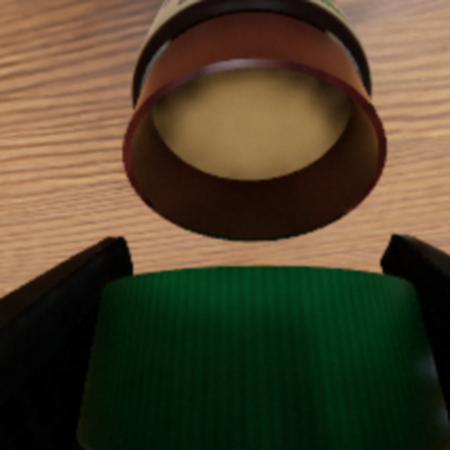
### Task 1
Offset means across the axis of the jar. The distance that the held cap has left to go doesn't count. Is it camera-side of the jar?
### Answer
No.
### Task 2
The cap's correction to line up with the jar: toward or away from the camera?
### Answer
Toward
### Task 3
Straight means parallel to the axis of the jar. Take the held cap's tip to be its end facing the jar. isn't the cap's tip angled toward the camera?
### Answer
yes
